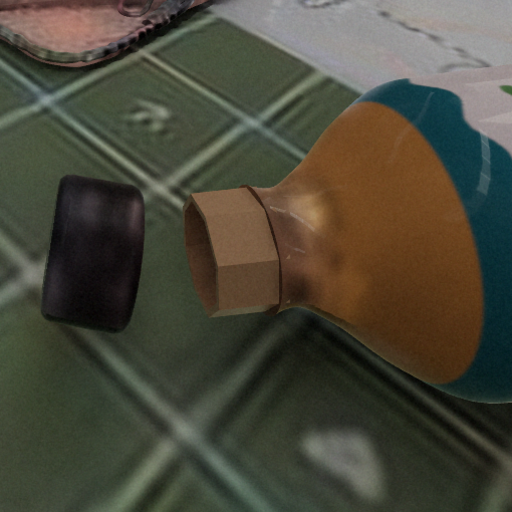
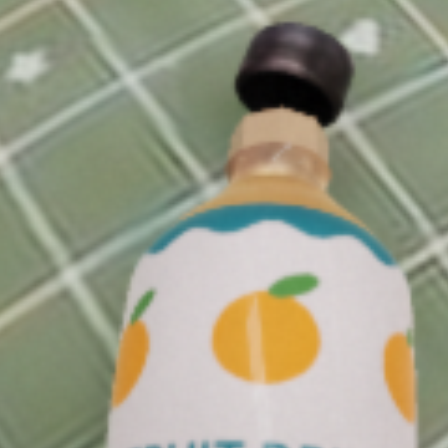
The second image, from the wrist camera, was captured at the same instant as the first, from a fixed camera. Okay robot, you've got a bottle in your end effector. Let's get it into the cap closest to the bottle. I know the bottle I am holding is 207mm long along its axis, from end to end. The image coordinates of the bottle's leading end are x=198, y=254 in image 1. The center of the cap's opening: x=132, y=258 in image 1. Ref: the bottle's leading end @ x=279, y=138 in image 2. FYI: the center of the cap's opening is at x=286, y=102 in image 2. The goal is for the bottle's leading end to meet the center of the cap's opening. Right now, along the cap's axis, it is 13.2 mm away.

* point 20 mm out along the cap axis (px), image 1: x=230, y=276
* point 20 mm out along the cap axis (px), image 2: x=264, y=163
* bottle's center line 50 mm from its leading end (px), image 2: x=268, y=311
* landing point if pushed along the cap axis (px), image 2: x=294, y=98
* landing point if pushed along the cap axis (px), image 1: x=134, y=243

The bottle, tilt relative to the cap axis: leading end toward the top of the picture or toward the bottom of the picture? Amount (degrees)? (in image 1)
down, 16°

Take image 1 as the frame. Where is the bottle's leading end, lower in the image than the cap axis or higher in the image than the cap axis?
higher

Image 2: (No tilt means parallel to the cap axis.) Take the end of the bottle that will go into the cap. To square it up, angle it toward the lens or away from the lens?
Toward the lens

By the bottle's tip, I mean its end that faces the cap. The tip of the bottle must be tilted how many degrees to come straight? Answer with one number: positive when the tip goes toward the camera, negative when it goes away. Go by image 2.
+11°
